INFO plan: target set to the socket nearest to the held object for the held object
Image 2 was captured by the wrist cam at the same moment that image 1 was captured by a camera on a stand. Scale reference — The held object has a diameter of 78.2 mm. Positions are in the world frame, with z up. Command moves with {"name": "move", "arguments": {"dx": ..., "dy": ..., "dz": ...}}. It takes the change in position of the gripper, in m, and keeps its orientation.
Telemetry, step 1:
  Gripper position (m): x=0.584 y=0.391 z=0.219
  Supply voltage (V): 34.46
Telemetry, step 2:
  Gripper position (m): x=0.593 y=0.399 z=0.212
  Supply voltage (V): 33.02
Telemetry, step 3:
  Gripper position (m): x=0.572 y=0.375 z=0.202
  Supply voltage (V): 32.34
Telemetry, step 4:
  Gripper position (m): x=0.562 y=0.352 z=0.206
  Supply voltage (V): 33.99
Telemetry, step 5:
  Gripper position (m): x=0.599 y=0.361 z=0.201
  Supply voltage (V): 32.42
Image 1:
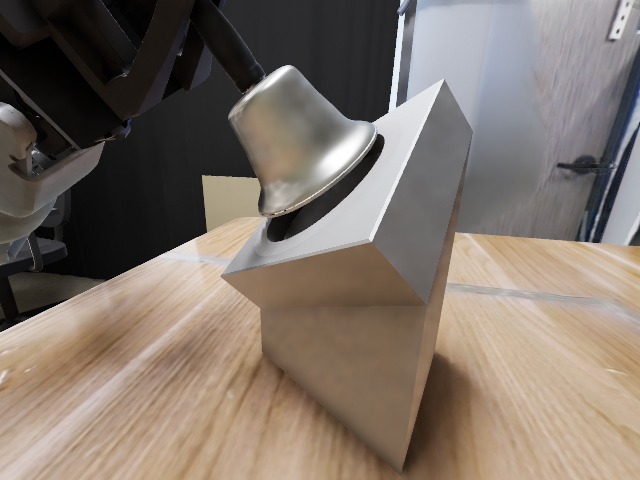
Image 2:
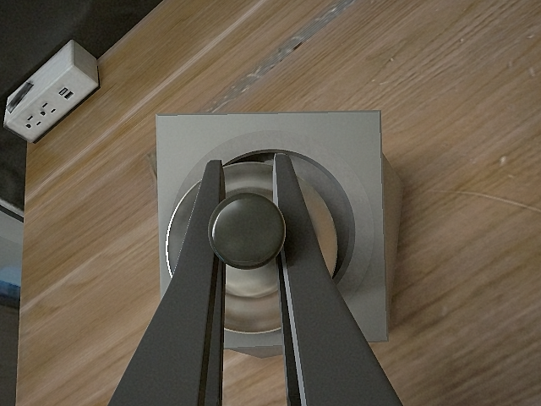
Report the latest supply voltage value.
32.42 V
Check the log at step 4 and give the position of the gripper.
x=0.562 y=0.352 z=0.206
